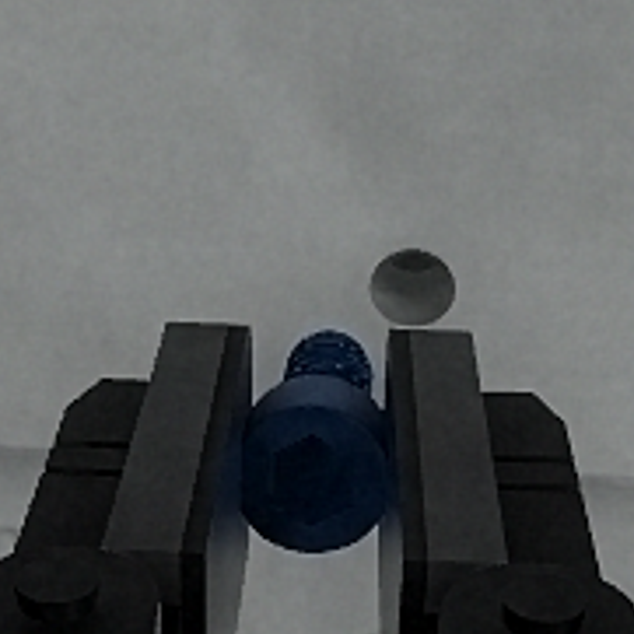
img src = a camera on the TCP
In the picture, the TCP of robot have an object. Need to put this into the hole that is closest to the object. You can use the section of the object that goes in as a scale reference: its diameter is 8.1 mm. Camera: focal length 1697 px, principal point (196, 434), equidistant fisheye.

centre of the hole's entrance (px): (412, 289)
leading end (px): (329, 372)
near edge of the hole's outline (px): (415, 250)
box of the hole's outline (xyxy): [371, 251, 453, 327]
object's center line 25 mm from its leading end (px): (313, 467)
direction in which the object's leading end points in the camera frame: [0.12, -0.34, 0.93]
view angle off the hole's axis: 25 degrees

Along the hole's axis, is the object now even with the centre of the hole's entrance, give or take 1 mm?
no
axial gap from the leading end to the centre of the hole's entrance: 24 mm
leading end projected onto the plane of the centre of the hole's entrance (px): (343, 264)
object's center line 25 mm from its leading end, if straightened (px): (310, 517)

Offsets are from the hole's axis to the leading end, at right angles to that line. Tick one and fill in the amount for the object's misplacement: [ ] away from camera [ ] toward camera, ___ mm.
Toward camera, 2 mm

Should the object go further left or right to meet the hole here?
right

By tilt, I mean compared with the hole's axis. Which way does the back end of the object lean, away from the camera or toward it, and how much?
Toward the camera, 10 degrees.

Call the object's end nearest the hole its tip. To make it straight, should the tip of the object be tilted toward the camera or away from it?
The tip should be tilted 10° toward the camera.
